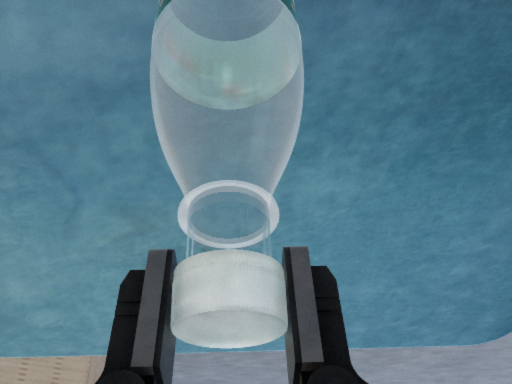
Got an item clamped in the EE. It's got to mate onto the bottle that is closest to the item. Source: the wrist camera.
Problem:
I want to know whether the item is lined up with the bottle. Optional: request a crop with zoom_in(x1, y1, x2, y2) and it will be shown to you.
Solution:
zoom_in(160, 180, 330, 350)
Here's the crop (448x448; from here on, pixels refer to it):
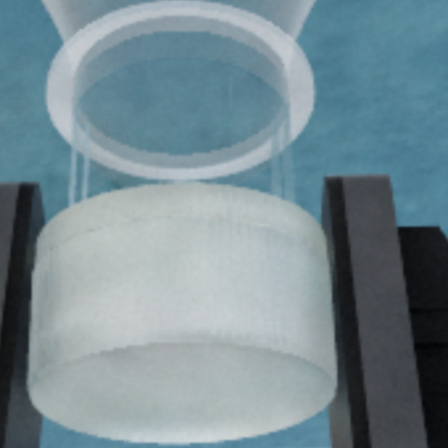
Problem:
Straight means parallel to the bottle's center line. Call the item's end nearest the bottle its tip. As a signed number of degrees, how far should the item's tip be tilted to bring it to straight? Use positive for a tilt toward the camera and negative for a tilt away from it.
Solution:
-10.2°
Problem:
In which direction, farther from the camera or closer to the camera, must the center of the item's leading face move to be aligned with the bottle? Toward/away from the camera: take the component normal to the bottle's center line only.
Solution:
Farther
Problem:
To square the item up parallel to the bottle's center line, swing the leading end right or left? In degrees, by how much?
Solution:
Right, 0.3 degrees
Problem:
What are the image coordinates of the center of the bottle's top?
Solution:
(181, 221)
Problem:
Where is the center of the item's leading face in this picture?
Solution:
(181, 246)
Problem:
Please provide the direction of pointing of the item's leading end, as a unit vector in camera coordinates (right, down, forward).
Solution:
[-0.03, -0.84, 0.53]
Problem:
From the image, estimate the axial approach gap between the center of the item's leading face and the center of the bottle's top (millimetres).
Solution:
4.5 mm
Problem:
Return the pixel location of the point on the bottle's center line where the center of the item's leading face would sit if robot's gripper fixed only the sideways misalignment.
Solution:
(181, 255)
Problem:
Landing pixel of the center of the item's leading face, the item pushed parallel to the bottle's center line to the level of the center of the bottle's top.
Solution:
(181, 211)
